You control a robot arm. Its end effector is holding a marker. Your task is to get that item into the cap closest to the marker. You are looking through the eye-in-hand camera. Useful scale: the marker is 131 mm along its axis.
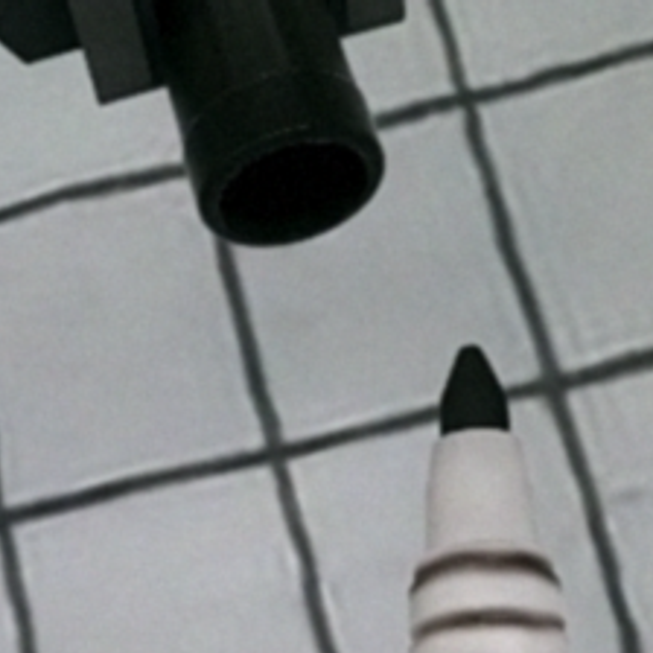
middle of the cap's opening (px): (293, 192)
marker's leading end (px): (469, 347)
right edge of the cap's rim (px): (367, 165)
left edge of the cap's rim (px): (220, 218)
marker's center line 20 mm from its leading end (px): (485, 593)

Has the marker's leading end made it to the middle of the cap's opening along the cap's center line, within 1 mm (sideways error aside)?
no
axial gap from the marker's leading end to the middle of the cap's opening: 21.3 mm
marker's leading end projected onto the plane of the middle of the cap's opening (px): (394, 130)

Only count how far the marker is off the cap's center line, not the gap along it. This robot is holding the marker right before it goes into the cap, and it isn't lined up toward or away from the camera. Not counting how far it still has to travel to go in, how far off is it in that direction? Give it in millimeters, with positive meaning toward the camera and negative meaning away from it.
+3.4 mm

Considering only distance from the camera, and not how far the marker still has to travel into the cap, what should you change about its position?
Move it farther from the camera

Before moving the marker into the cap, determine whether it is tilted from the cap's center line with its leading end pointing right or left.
right

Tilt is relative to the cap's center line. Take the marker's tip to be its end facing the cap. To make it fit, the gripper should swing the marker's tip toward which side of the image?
Left

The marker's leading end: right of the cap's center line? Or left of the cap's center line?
right

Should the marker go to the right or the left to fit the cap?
It should go to the left.

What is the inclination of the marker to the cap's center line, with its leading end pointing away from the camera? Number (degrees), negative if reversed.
-6

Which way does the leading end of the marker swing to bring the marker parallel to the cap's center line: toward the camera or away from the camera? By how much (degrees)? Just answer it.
away, 6 deg
